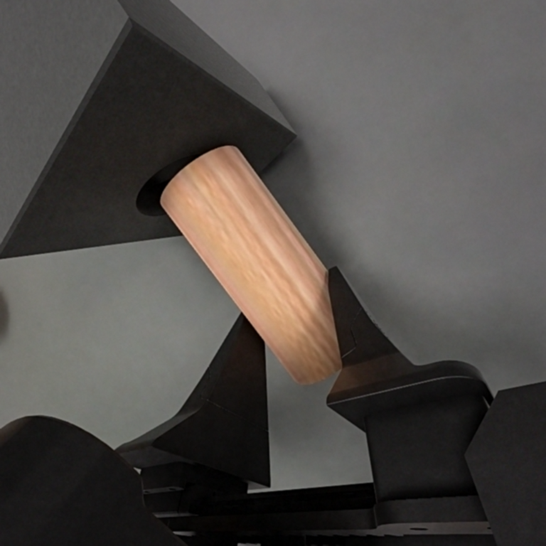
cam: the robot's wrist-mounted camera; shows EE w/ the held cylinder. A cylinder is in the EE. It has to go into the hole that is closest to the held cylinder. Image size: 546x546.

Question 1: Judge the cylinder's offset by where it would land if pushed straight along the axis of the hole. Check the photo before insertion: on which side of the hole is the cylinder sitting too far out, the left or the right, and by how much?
The right, 10.3 mm
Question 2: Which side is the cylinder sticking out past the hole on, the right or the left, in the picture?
right
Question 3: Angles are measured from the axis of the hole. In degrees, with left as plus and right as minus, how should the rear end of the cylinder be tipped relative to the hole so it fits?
+3°
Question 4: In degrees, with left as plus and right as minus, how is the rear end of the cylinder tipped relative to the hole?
-3°
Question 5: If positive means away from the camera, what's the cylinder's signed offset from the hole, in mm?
-5.3 mm
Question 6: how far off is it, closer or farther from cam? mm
closer, 5.3 mm
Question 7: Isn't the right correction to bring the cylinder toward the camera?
No
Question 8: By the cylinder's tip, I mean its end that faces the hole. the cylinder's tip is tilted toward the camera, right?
yes
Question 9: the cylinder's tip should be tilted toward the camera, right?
no
